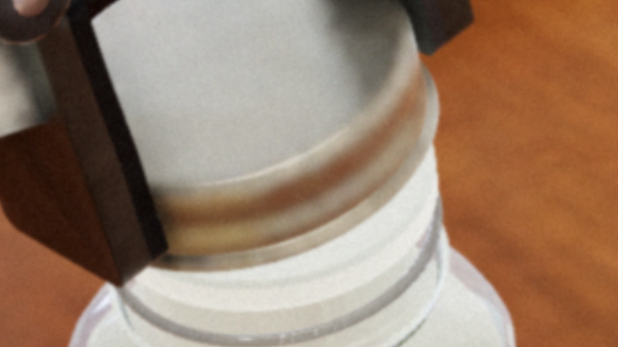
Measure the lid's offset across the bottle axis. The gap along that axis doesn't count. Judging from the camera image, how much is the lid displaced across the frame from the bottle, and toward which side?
1 mm toward the left
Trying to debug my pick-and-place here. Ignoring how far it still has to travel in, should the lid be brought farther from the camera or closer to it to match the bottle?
Farther
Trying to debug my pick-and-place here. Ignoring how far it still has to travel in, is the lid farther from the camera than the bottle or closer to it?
Closer
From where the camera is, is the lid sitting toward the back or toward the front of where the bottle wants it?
front
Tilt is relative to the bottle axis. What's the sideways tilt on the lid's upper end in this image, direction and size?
Left, 6.8°
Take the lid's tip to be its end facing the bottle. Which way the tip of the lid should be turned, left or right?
It should be turned to the left.
